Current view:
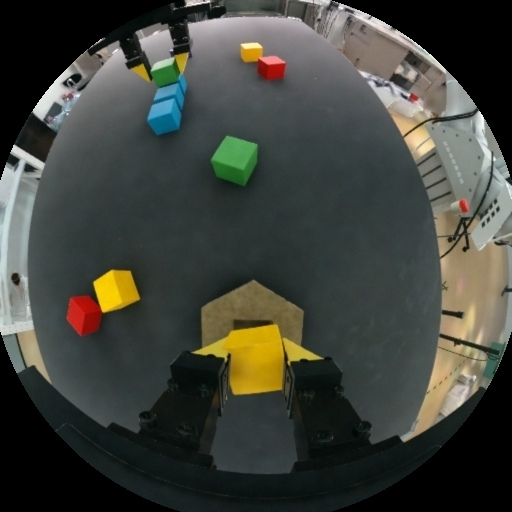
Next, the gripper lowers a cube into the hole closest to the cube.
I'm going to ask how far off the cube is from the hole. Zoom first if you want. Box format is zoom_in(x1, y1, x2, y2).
zoom_in(200, 290, 300, 390)
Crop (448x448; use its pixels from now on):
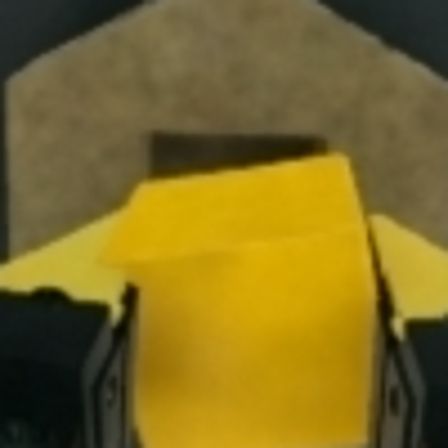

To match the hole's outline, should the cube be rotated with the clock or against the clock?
with

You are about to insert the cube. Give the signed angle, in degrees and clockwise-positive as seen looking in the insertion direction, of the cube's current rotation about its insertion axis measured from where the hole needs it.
-12°

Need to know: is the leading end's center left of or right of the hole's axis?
right

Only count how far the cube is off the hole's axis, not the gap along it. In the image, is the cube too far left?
No

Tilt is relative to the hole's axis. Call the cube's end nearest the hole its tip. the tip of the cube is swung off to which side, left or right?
right

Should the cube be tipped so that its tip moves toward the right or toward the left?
Its tip should move toward the left.

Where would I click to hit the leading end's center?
(258, 262)

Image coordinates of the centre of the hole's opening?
(231, 221)

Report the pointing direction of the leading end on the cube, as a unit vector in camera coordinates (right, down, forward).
[0.04, 0.10, 0.99]

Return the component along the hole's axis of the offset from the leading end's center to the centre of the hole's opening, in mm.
18.7 mm

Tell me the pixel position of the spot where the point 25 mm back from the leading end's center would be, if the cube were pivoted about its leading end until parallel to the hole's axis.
(265, 344)

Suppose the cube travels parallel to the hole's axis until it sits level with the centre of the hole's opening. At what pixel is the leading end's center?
(254, 218)
